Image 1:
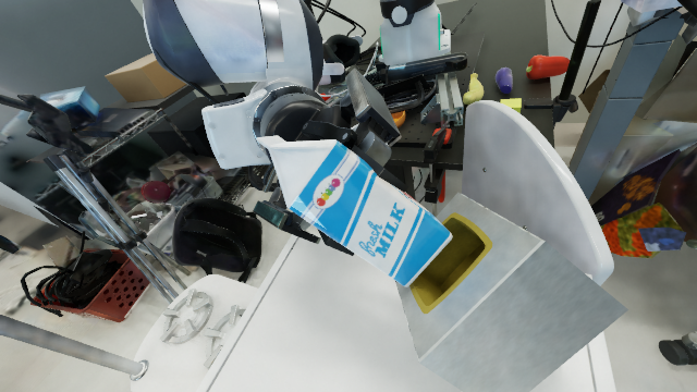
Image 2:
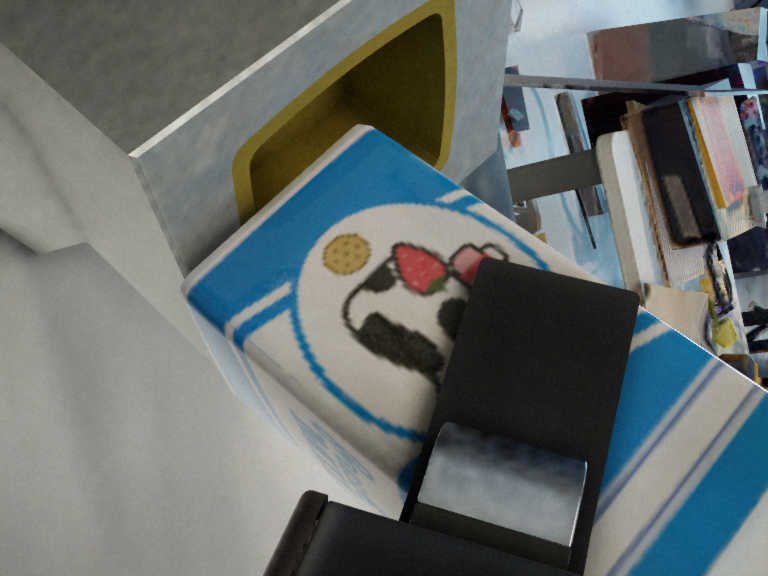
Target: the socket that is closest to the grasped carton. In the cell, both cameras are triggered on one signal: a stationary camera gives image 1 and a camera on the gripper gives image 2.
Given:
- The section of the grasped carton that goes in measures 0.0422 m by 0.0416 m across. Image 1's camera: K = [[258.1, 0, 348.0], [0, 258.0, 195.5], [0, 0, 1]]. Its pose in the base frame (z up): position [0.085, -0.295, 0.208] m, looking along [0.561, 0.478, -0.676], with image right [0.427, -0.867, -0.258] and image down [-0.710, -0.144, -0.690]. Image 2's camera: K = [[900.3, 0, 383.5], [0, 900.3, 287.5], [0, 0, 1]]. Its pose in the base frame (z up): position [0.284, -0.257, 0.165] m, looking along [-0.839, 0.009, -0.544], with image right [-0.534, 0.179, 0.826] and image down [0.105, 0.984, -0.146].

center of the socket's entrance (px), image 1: (440,257)
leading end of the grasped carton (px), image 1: (419,247)
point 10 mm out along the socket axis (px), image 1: (426,246)
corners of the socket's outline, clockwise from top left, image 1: (452,213), (491,245), (425,312), (405,265)
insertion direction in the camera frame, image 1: [0.79, 0.59, 0.14]
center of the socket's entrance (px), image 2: (358,161)
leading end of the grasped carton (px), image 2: (289,260)
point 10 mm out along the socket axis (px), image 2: (401,194)
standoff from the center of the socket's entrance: 2 mm
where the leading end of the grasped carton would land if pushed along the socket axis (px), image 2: (279,252)
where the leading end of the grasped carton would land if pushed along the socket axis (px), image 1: (422,249)
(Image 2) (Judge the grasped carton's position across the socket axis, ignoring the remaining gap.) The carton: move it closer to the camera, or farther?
Farther
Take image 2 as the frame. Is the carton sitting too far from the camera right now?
No
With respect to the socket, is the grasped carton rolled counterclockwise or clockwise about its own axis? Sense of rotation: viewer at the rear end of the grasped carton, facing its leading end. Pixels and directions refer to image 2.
counterclockwise
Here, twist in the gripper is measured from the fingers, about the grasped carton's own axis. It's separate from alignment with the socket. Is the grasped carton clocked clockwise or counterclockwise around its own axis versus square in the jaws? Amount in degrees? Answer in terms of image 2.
clockwise, 0.8°
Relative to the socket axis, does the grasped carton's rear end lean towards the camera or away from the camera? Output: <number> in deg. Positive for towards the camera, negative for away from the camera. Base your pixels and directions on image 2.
-1.0
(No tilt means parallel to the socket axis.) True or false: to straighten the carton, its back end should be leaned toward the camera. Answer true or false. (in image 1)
false
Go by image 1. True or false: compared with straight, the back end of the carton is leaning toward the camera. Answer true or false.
true
